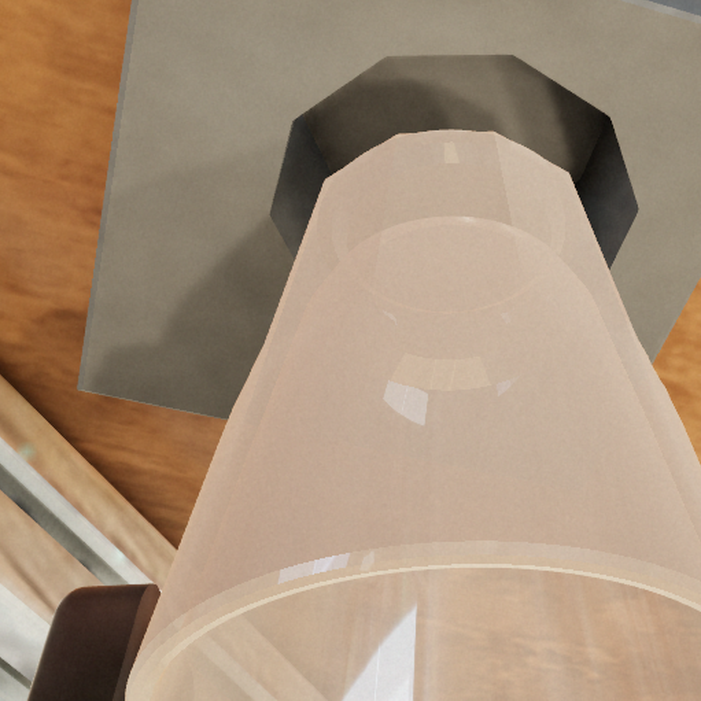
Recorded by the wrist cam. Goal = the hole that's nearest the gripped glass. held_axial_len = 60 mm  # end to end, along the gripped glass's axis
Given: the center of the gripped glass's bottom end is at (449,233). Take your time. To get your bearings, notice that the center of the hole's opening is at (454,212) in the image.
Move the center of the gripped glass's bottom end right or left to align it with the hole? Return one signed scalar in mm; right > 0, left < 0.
1
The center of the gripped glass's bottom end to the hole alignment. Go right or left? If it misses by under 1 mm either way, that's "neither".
neither
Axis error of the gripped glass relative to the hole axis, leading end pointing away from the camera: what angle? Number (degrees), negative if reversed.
-6
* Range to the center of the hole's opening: 13.6 cm
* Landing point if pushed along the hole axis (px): (449,211)
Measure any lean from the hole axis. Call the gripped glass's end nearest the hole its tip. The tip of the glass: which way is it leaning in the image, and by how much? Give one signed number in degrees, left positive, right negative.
2°
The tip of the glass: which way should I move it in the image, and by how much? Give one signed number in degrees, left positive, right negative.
-2°
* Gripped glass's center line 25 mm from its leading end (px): (452,392)
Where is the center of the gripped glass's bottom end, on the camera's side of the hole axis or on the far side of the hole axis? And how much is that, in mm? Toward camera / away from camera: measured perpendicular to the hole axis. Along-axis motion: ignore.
0 mm
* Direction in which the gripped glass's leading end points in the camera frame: [-0.04, -0.64, 0.77]
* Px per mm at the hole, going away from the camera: 6.2
